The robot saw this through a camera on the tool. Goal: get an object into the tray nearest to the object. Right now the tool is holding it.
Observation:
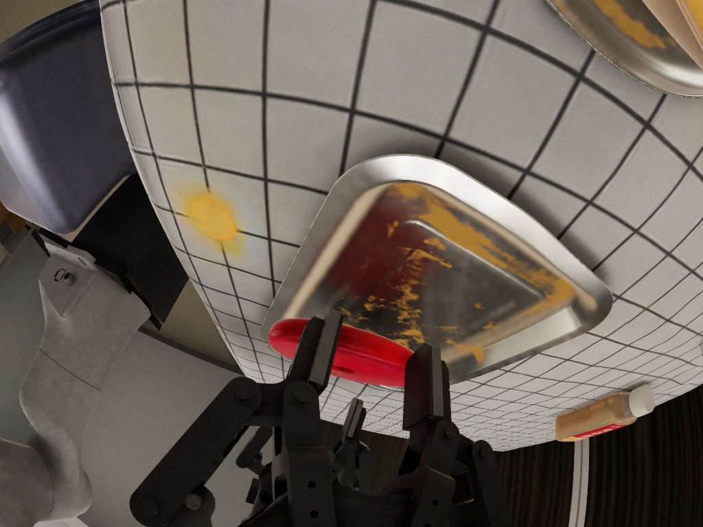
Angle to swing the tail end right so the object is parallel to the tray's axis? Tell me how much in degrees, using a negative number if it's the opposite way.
1.4

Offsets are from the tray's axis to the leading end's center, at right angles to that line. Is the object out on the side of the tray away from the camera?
No

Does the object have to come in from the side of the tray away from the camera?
No

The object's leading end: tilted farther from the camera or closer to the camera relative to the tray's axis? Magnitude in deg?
closer, 8.5°

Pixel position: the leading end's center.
(347, 347)

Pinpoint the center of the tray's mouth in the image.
(402, 338)

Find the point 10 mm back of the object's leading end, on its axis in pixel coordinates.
(343, 362)

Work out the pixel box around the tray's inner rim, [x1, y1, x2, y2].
[266, 157, 609, 394]

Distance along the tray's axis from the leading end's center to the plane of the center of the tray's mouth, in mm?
24 mm

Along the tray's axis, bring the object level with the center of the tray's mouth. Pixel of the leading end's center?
(355, 315)
